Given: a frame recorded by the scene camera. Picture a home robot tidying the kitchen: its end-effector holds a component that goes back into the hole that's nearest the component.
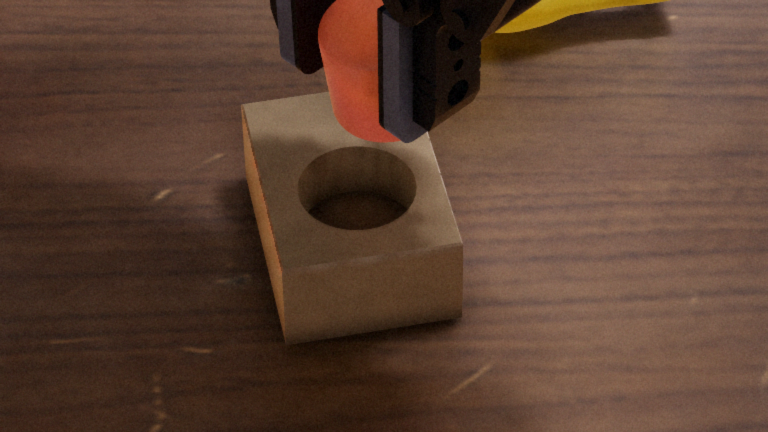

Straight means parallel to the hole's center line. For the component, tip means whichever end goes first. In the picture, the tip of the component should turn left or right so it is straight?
left
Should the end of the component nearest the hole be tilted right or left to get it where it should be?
left
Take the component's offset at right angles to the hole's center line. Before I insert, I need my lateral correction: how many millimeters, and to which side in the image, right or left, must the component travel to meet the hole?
8.2 mm, left
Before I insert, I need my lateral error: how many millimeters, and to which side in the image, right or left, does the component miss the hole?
8.2 mm, right
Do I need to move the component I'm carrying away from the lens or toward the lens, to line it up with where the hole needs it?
I need to move it toward the lens.
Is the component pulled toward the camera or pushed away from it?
pushed
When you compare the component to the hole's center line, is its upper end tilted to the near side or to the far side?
near side
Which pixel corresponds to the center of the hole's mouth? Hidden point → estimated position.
[357, 187]
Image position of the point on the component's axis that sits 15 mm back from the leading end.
[381, 54]
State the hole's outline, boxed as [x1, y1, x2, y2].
[297, 146, 416, 230]
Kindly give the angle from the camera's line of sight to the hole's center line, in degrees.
45
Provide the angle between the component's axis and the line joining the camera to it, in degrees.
41
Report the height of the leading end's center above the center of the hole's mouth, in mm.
23.3
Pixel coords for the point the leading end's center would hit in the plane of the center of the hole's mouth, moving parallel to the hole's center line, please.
[391, 169]
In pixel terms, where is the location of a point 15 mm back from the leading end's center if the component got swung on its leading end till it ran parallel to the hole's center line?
[389, 48]
